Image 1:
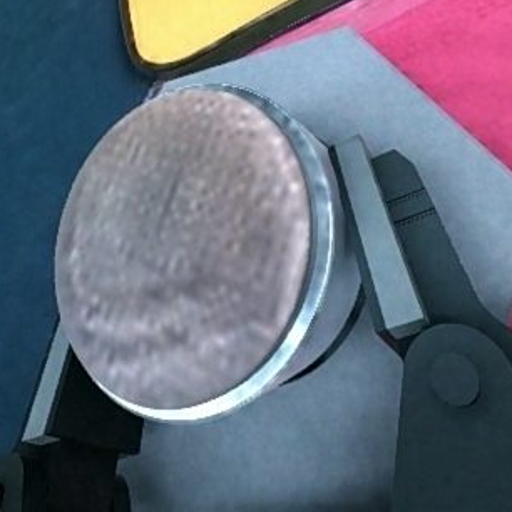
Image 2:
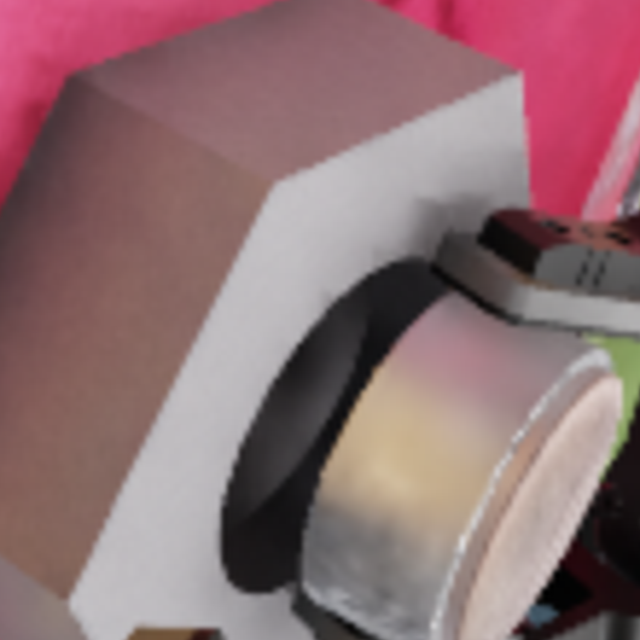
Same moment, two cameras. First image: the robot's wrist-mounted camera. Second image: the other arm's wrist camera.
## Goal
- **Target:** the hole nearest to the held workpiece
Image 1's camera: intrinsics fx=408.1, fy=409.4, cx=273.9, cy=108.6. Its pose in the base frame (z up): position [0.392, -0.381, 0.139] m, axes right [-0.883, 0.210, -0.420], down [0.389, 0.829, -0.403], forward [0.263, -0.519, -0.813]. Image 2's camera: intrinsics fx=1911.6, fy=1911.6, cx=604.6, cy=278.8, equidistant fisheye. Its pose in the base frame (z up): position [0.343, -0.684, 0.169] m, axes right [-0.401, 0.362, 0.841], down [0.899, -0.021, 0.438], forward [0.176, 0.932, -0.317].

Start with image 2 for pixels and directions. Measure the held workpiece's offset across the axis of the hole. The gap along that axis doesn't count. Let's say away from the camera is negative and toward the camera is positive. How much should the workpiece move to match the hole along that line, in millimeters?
+0.7 mm

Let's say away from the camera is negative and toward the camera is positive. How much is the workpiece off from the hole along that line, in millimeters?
-0.7 mm

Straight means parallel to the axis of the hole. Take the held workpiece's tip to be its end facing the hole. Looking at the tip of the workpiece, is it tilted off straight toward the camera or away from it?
Toward

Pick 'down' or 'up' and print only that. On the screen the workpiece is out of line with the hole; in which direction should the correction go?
down

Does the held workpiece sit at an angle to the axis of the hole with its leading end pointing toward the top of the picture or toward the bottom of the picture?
Down

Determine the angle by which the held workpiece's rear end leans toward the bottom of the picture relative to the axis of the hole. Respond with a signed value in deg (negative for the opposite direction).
-2

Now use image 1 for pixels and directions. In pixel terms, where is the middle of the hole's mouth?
[250, 240]

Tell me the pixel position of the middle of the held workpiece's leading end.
[240, 238]

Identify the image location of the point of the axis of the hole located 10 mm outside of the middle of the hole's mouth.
[230, 234]

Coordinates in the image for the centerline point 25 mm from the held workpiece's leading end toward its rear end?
[176, 229]

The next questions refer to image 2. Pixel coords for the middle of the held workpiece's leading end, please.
[397, 444]

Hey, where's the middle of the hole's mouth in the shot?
[340, 429]

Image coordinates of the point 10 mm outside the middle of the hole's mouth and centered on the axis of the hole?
[388, 457]

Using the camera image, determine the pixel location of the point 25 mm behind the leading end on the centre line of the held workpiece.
[528, 513]

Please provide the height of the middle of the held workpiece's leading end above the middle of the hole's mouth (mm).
9.8 mm

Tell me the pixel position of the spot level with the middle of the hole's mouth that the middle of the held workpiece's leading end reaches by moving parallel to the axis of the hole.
[349, 416]

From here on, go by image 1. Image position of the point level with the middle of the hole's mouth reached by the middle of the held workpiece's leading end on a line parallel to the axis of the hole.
[259, 243]

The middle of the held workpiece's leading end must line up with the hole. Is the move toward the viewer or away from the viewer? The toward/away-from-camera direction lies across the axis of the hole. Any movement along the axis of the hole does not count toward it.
Away

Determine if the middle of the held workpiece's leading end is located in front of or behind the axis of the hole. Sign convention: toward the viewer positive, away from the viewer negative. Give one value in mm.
+2.7

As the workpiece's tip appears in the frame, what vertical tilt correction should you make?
Tip tilted down

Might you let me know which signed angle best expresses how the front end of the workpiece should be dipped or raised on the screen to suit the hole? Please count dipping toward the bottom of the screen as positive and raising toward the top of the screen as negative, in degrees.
+4°
